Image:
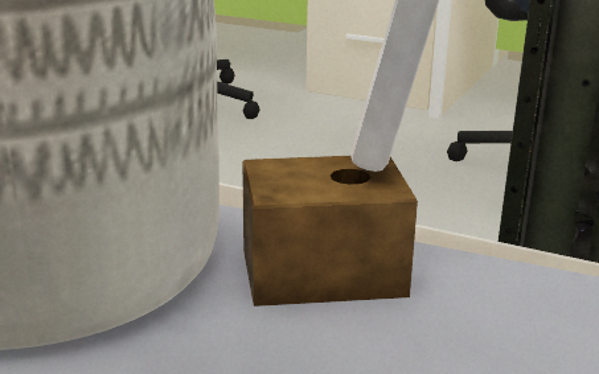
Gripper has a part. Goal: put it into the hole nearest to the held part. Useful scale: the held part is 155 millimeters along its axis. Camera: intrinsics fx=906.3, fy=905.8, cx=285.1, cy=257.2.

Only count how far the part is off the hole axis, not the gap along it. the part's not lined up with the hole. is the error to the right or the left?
to the right

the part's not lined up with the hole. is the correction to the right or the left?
to the left
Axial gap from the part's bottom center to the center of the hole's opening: 3.1 mm
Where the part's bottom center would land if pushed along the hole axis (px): [366, 178]
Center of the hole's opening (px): [350, 176]
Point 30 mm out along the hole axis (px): [356, 33]

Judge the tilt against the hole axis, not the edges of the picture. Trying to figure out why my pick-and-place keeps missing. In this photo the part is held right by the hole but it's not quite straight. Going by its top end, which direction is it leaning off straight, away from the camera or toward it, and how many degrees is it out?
Toward the camera, 2.8°

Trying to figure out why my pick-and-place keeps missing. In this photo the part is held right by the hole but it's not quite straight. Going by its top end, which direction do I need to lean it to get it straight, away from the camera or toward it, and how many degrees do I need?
Away from the camera, 2.8°
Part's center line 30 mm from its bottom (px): [409, 26]
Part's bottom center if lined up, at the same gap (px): [351, 162]
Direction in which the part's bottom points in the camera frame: [-0.22, 0.83, 0.51]

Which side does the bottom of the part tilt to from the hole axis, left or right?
Left

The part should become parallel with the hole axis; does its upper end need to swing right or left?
Left
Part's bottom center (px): [367, 164]
